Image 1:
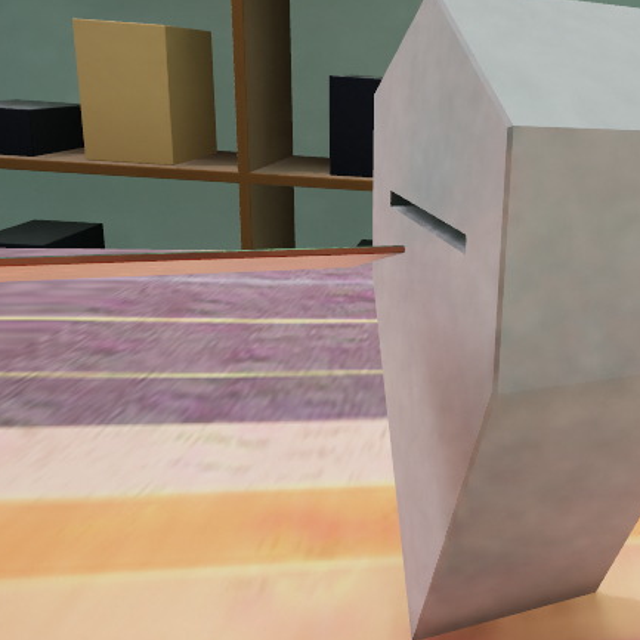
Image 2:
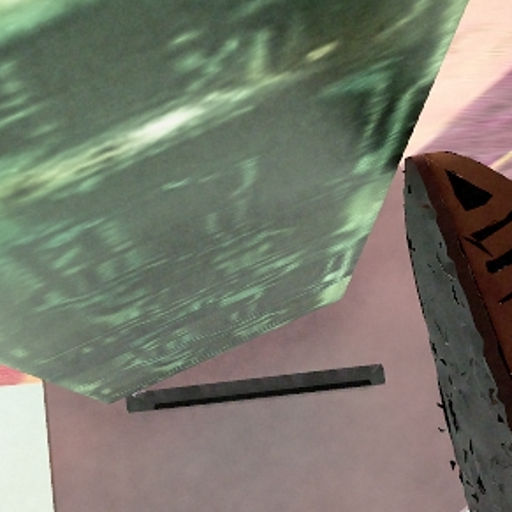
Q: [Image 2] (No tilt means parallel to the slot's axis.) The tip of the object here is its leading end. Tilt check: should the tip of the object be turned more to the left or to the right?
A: right

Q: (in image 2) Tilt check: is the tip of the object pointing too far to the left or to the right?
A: left

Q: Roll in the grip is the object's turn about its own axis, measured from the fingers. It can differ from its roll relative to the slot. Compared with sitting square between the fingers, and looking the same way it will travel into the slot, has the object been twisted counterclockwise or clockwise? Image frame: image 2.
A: counterclockwise

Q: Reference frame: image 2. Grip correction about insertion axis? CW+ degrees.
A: +18°

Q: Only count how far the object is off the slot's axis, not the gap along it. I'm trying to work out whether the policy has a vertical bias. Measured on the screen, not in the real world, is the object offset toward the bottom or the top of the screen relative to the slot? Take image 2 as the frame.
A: Top

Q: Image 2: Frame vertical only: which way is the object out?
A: Toward the top

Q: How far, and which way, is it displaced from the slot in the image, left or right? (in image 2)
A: 4.1 mm left

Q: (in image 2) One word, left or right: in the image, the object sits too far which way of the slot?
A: left

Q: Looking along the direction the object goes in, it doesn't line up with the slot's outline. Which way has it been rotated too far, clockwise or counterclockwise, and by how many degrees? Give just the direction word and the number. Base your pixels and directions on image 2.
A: counterclockwise 18

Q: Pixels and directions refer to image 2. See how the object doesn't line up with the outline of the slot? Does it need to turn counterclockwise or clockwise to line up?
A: clockwise

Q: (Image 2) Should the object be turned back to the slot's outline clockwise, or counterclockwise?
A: clockwise
